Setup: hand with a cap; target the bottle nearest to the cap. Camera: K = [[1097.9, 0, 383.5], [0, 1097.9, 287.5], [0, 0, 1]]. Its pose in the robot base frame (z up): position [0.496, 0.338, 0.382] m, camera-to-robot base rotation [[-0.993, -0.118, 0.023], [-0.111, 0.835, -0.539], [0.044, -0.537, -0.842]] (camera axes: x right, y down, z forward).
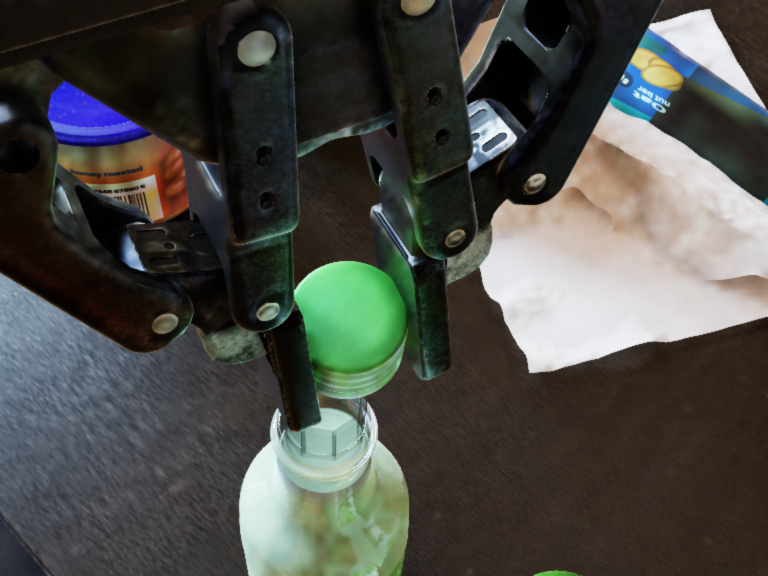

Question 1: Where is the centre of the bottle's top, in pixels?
(324,396)
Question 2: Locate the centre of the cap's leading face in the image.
(345,344)
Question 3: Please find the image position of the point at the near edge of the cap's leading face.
(344,399)
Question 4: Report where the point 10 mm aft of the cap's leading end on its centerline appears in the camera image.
(347,328)
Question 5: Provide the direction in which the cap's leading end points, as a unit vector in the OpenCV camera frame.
[-0.07, 0.39, 0.92]
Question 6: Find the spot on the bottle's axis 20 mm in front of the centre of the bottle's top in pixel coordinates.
(324,353)
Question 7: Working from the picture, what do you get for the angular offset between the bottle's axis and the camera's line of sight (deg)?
27
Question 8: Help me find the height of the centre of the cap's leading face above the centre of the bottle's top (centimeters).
1.0
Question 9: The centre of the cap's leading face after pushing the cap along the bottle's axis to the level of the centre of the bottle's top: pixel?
(345,365)
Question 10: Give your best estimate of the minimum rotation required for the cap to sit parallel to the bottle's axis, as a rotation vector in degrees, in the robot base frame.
[9, 2, 0]
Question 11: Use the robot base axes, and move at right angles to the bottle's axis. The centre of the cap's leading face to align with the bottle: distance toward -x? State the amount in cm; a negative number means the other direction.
-0.4
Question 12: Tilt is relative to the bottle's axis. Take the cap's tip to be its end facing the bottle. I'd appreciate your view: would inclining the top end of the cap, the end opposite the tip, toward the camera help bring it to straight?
No
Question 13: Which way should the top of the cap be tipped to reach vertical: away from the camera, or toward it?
away
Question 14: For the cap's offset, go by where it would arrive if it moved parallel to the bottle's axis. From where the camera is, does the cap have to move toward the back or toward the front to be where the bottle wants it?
front
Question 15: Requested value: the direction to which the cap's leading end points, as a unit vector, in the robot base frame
[0.04, -0.16, -0.99]
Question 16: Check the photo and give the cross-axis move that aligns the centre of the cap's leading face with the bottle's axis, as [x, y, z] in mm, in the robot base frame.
[3.7, 8.4, 0.0]
